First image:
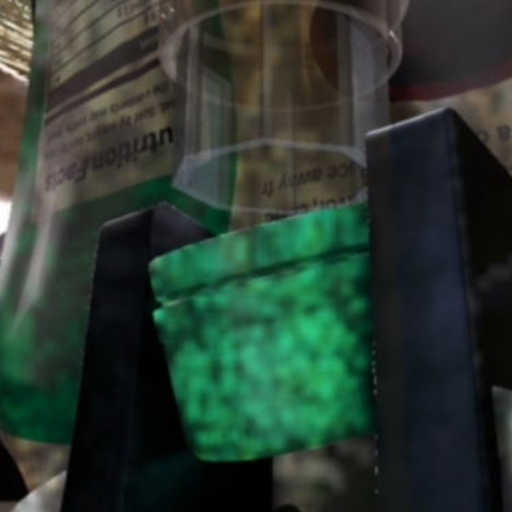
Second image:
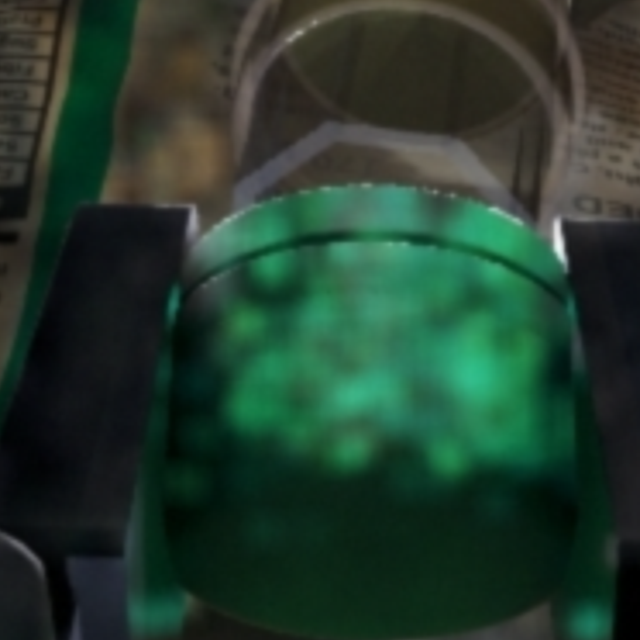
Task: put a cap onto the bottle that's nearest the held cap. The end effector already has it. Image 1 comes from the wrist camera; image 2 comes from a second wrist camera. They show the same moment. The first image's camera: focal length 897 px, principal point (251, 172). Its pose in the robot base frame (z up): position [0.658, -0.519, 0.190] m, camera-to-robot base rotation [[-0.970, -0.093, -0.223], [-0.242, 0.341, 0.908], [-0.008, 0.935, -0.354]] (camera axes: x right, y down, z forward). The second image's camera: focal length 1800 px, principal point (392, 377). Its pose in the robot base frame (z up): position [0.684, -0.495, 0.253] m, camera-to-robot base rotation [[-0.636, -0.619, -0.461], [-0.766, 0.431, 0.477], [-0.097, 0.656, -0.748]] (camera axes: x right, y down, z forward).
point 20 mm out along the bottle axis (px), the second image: (344, 473)
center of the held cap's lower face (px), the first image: (281, 232)
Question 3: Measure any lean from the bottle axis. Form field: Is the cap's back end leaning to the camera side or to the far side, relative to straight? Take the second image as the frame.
The back end leans 17° to the far side.
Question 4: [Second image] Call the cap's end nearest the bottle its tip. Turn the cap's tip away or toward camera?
away
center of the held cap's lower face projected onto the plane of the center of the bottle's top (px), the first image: (281, 181)
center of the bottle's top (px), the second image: (380, 256)
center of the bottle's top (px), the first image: (279, 181)
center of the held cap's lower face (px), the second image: (374, 306)
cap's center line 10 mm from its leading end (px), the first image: (308, 340)
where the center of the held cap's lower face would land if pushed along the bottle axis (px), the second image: (382, 256)
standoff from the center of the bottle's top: 5.1 mm
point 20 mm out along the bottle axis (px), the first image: (280, 399)
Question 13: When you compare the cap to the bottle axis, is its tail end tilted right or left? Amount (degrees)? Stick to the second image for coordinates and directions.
7° right
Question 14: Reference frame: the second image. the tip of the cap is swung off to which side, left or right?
left
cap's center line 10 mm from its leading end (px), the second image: (372, 447)
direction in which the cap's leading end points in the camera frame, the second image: [0.01, -0.85, 0.52]
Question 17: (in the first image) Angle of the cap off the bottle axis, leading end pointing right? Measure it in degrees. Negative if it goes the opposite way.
-14
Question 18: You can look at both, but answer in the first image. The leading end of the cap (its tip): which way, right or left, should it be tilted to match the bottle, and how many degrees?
Right, 14°
